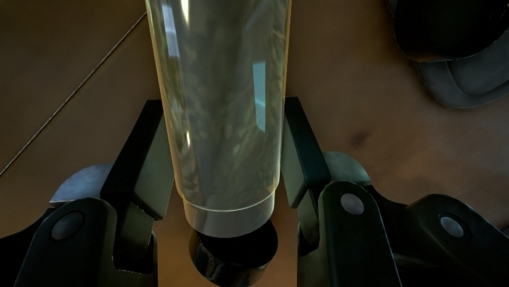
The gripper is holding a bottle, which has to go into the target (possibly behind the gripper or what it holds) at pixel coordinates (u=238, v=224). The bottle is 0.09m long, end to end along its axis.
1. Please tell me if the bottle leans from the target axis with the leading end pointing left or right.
right
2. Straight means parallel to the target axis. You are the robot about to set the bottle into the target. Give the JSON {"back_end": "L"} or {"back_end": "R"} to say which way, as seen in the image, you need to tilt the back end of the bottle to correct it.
{"back_end": "R"}
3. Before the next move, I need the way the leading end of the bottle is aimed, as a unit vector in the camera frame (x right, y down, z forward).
[-0.01, 0.94, 0.35]
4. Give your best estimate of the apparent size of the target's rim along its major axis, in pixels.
84 px
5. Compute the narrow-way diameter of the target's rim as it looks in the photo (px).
60 px
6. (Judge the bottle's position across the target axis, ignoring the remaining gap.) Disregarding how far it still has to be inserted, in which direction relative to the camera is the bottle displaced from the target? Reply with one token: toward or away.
toward
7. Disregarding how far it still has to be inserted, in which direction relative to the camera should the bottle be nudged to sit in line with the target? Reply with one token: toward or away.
away
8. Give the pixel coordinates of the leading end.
(230,201)
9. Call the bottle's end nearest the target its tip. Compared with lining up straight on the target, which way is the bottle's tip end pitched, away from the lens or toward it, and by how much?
Away from the lens, 7°
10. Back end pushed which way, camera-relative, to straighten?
Away from the camera.
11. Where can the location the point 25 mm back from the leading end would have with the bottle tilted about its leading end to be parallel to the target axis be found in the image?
(250,153)
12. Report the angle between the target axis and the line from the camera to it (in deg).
49°
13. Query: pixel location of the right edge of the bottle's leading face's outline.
(273,207)
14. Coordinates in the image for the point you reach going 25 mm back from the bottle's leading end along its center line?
(228,151)
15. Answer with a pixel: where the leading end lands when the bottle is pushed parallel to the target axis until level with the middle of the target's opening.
(221,225)
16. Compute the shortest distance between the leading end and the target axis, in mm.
9.8 mm
